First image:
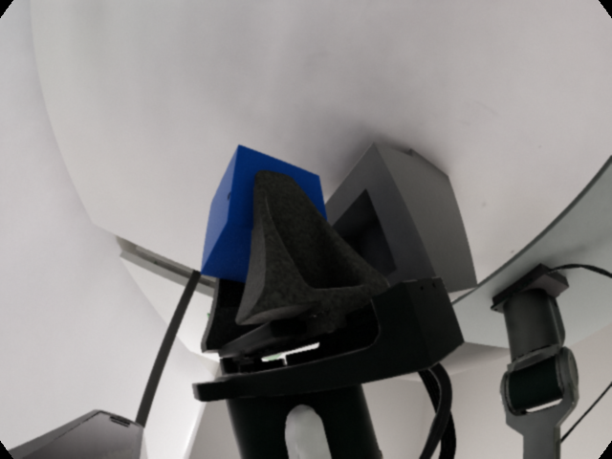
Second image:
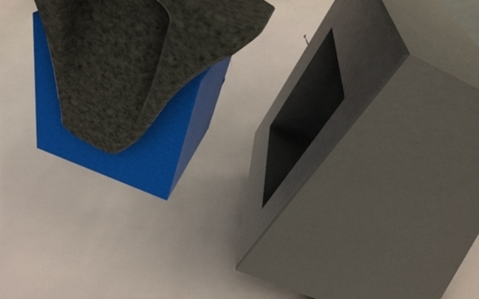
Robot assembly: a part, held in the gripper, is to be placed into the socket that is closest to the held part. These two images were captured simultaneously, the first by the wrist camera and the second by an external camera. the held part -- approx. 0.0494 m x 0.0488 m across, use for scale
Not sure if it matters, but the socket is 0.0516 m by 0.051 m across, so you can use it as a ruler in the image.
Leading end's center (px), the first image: (301, 233)
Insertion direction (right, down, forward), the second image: [0.91, 0.38, 0.17]
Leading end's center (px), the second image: (207, 111)

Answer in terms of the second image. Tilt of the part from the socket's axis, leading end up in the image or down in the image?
Up
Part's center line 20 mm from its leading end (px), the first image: (269, 224)
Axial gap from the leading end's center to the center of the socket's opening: 30.7 mm

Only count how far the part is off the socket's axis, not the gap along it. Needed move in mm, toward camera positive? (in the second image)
1.7 mm
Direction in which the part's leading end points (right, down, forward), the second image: [0.93, 0.38, 0.00]
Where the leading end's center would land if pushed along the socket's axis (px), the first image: (345, 237)
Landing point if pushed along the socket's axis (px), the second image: (283, 144)
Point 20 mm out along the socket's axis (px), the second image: (247, 93)

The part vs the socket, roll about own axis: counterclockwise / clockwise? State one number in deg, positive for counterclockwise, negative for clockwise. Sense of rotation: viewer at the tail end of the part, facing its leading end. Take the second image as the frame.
1.4
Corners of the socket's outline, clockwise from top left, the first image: (366, 188), (397, 269), (342, 303), (324, 234)
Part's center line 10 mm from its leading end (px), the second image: (181, 100)
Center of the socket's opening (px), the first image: (354, 248)
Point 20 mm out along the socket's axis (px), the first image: (325, 247)

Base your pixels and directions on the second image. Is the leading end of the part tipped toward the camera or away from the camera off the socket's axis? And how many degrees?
9.9° toward

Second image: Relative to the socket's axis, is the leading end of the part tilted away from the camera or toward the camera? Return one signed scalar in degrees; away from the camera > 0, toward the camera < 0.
-9.9
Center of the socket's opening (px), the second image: (297, 115)

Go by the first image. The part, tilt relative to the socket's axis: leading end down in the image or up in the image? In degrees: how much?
9.7° down

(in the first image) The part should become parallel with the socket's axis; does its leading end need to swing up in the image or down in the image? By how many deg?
9.7° up
